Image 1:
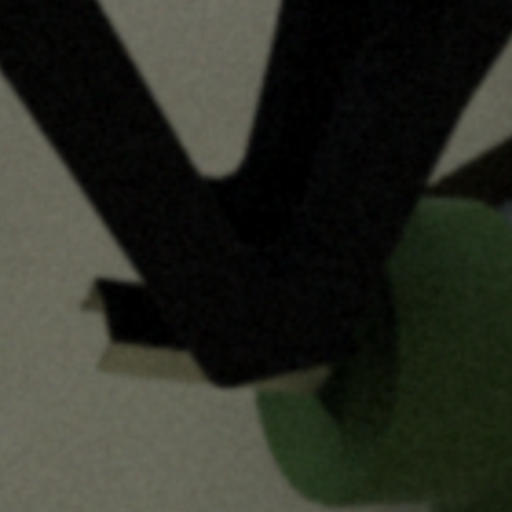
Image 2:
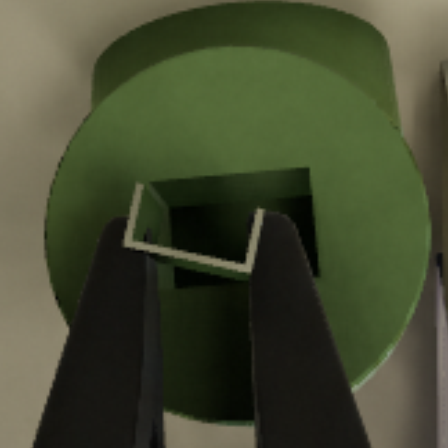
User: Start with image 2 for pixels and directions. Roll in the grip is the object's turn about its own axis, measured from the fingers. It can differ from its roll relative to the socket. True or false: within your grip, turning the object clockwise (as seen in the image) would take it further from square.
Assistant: True

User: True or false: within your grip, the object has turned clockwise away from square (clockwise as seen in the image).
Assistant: True

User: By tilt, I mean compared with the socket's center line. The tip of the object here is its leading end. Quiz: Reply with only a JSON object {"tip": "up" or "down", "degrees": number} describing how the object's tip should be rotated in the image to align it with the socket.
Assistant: {"tip": "down", "degrees": 5}

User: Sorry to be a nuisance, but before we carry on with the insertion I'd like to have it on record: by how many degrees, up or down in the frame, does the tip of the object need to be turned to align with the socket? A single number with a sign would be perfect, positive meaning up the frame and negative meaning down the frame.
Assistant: -5°

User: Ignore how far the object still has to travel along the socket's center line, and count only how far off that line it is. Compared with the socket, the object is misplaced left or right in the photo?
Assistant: Left

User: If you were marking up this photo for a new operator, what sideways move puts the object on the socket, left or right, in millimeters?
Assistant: Right, 2.3 mm

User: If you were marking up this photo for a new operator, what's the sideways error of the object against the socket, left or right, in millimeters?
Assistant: Left, 2.3 mm

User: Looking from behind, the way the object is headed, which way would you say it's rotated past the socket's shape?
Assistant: Clockwise.

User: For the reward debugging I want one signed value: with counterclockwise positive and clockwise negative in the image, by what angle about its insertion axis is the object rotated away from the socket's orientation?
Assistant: -17°

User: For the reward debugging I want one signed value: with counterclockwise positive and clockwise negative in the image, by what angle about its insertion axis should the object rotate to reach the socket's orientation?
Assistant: 17°

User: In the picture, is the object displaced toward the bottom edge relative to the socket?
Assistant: Yes

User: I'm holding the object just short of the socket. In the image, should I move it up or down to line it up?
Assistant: up

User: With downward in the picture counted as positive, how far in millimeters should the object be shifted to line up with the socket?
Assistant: -1.8 mm

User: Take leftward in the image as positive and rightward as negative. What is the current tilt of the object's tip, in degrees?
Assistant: 4°

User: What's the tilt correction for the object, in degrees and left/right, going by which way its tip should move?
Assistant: 4° right

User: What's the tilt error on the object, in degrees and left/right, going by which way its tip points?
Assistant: 4° left
